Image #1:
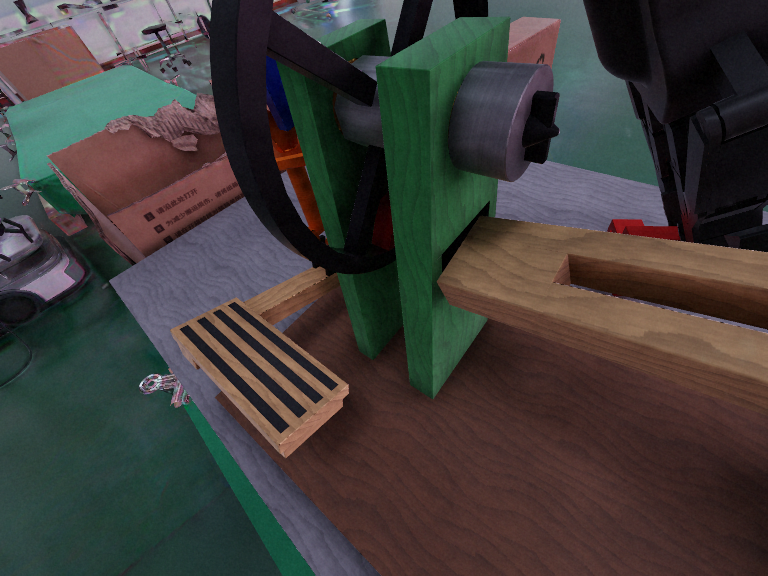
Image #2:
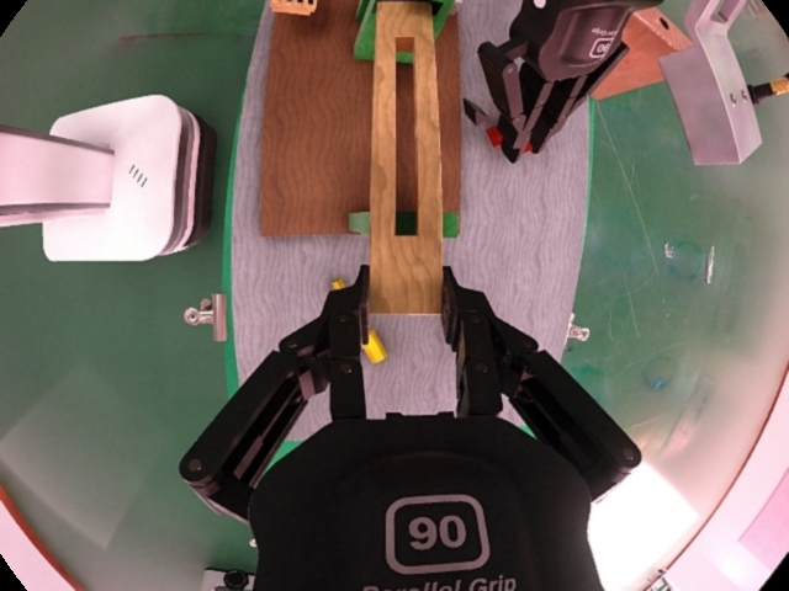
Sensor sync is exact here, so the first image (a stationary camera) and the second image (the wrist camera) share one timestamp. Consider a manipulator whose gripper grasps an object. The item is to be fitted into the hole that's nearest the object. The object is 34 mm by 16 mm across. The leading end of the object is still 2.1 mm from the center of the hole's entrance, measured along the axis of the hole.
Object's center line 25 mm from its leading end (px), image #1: (526, 274)
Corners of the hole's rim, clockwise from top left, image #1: (489, 201), (486, 233), (443, 285), (442, 254)
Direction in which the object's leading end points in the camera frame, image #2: [0.00, -1.00, -0.02]
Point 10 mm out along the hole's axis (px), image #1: (490, 251)

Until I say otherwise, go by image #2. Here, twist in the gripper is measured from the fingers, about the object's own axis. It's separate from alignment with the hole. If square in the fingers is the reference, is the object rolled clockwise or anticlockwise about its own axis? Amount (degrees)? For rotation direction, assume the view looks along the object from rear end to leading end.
2° anticlockwise

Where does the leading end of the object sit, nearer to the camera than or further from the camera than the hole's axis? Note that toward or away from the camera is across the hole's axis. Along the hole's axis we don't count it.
Further

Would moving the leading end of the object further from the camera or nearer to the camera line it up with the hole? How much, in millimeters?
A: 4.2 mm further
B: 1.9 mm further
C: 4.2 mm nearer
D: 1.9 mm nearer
D
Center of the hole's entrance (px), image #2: (413, 5)
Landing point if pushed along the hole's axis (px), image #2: (403, 7)
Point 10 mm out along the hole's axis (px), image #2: (413, 16)
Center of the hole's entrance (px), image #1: (467, 243)
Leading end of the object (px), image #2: (403, 9)
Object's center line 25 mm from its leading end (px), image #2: (404, 32)

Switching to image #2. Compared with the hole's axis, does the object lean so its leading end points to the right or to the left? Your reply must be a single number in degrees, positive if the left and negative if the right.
1

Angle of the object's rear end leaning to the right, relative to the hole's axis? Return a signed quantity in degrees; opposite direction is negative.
1
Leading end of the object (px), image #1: (463, 259)

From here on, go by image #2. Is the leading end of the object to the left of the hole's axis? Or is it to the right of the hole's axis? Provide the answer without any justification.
Left

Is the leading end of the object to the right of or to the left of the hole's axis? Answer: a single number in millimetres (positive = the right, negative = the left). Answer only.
-6.4

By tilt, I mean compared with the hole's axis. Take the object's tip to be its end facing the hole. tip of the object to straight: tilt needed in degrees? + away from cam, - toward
-13°

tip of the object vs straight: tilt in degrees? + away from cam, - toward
+13°

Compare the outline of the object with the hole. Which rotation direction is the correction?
Clockwise

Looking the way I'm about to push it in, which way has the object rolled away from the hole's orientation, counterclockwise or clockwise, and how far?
Counterclockwise, 12°.
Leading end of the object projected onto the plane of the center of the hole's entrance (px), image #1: (459, 258)
